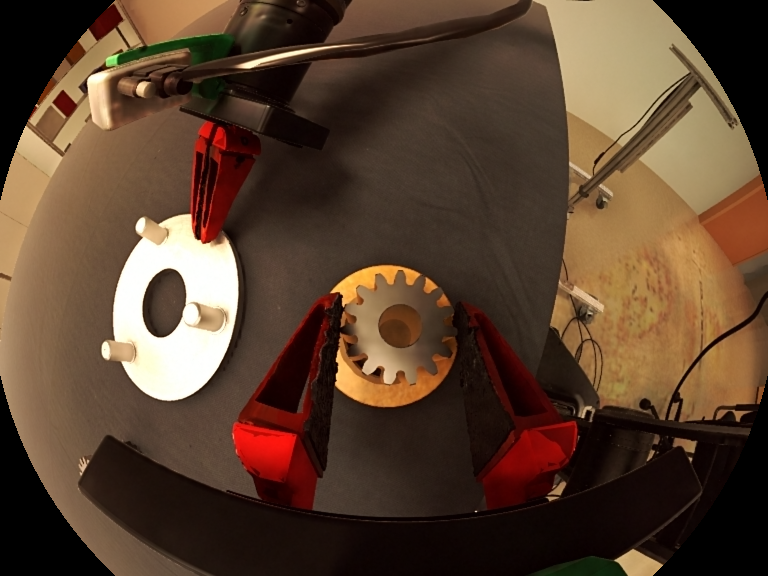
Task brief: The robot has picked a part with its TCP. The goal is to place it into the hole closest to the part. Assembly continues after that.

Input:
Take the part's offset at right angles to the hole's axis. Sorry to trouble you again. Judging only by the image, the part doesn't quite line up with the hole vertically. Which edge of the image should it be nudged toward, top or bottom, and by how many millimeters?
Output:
Top, 1.6 mm

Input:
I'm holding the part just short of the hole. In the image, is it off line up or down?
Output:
down

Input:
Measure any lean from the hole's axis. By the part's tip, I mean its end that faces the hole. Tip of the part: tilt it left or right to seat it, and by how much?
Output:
Right by 4°

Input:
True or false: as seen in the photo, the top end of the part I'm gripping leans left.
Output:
False

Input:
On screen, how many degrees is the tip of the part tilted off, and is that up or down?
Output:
4°, down

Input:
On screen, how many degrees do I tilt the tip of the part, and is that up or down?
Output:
4°, up
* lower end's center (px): (394, 336)
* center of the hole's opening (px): (386, 334)
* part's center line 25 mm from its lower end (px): (400, 325)
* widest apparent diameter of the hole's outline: 88 px
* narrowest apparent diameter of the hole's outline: 86 px
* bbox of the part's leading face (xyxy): [346, 290, 440, 383]
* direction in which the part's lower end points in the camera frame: [-0.06, 0.31, 0.95]
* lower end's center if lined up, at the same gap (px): (387, 332)
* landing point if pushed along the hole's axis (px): (393, 337)
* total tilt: 6°
